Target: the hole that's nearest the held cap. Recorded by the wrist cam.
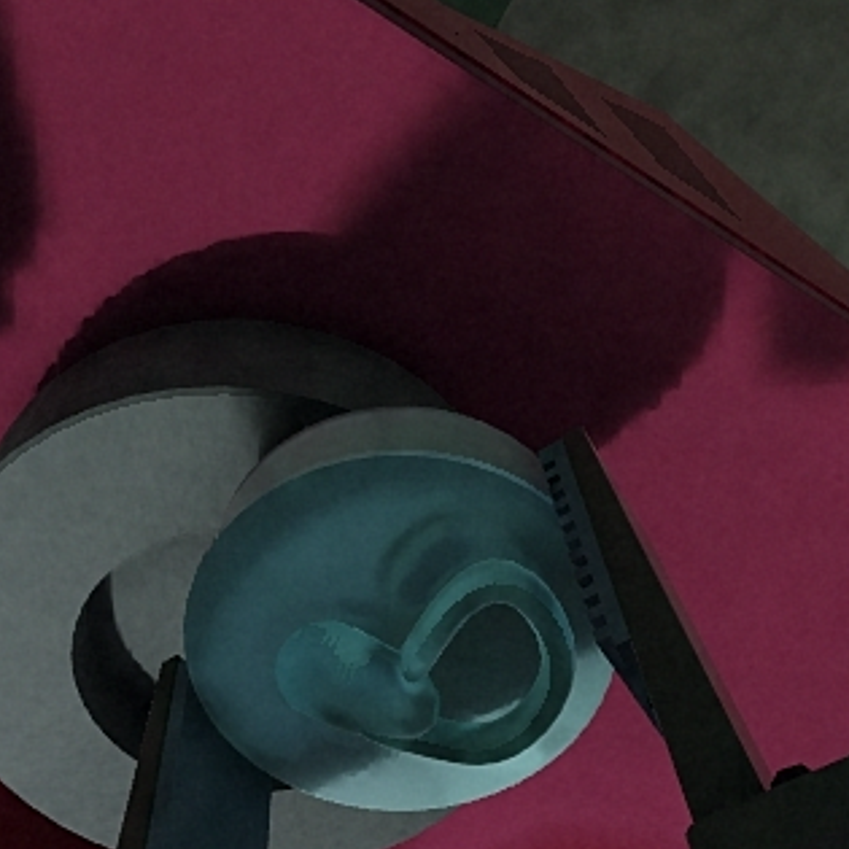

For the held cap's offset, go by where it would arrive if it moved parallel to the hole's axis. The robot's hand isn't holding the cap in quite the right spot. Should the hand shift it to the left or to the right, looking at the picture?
It should shift it to the left.
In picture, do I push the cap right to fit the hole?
No
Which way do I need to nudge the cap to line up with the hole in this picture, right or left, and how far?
Left, 28 mm
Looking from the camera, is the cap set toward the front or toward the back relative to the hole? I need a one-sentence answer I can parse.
It is set toward the front.
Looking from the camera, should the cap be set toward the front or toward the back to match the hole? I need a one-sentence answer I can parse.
It should be set toward the back.
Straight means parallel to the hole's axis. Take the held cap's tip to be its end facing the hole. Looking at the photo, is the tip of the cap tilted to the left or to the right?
To the right.
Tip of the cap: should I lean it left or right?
Left.
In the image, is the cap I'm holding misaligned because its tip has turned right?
Yes
